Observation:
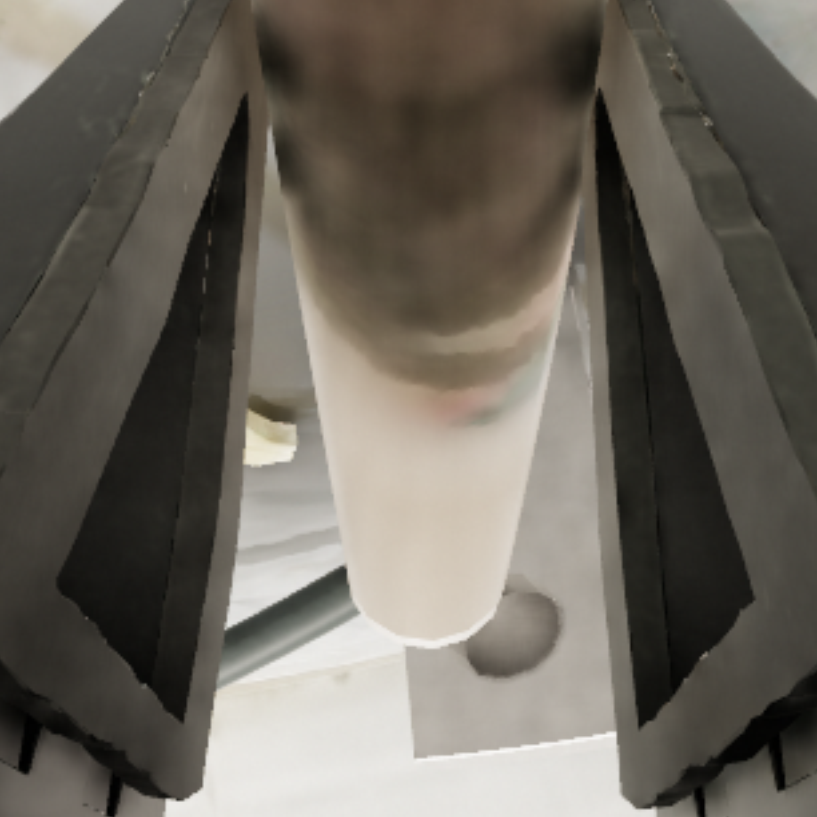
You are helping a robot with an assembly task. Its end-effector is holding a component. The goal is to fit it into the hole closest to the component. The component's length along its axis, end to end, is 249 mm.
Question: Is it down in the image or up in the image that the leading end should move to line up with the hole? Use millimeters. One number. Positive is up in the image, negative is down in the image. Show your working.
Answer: Leading end at [427, 580], hole at [501, 624]
Gap along the axis ≈ 82.5 mm
Pushed straight in, it lands at [516, 651]
Its miss has a component of 27.9 px down in the image
Scale that way ≈ 3.94 px/mm
Offset = 27.9 / 3.94 = 7.1 mm
=> 7.1

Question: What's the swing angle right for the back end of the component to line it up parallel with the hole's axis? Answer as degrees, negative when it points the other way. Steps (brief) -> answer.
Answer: Leading end at [427, 580]
50 mm back along its center line: [418, 489]
If it were straight, that would be at [338, 505]
The difference has a component of 76.7 px right
At about 7.1 px/mm, that's 76.7 / 7.1 = 10.8 mm
Its back end leans asin(10.8 / 50) = 12° that way, so its leading end points left
=> -12

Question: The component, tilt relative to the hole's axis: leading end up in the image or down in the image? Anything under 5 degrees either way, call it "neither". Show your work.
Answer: Leading end at [427, 580]
50 mm back along its center line: [418, 489]
If it were straight, that would be at [338, 505]
The difference has a component of 14.1 px up in the image
At about 6.48 px/mm, that's 14.1 / 6.48 = 2.2 mm
Its back end leans asin(2.2 / 50) = 3° that way, so its leading end points down in the image
=> neither

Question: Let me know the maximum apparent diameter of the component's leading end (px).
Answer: 153 px

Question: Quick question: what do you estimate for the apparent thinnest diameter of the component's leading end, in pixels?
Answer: 132 px

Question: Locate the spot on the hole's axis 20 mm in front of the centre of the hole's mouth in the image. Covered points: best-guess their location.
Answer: [483, 609]
